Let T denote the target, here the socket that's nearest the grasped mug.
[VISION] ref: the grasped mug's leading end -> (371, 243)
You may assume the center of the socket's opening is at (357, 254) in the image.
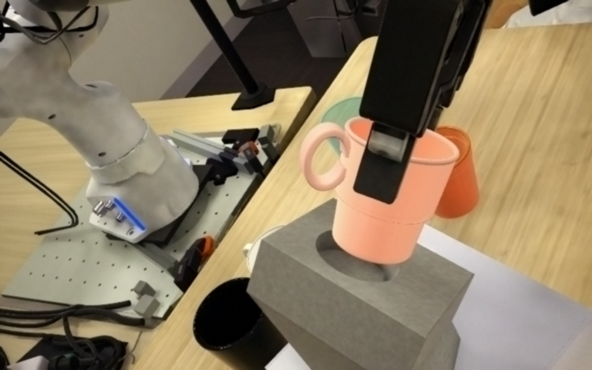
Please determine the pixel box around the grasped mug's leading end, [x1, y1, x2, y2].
[331, 223, 410, 265]

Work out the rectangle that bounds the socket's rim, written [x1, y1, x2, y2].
[315, 229, 399, 282]

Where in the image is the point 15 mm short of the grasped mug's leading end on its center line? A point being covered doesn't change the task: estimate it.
(377, 220)

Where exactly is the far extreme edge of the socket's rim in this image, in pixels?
(365, 235)

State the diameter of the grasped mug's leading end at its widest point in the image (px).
82

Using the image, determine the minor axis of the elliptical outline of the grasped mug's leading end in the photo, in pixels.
37

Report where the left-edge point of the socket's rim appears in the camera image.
(316, 238)

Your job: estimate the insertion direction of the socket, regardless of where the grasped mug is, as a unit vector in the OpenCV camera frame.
[-0.27, 0.86, 0.44]

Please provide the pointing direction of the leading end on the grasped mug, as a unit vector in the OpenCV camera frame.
[-0.20, 0.89, 0.40]

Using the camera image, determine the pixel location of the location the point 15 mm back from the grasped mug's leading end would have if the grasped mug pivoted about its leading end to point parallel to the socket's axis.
(379, 221)

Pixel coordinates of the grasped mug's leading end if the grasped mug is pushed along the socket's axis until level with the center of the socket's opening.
(365, 257)

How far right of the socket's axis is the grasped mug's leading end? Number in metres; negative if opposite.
0.0051

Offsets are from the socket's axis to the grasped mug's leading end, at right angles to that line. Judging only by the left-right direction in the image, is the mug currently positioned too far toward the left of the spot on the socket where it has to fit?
No

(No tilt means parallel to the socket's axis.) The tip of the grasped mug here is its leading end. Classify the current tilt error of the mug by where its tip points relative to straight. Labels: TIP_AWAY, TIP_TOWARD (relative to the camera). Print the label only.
TIP_TOWARD

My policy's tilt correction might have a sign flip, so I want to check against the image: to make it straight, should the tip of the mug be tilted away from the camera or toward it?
The tip should be tilted away from the camera.

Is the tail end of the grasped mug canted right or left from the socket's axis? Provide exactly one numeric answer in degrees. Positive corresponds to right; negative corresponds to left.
-4

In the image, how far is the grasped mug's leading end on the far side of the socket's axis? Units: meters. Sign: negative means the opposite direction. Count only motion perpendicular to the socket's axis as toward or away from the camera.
-0.0001
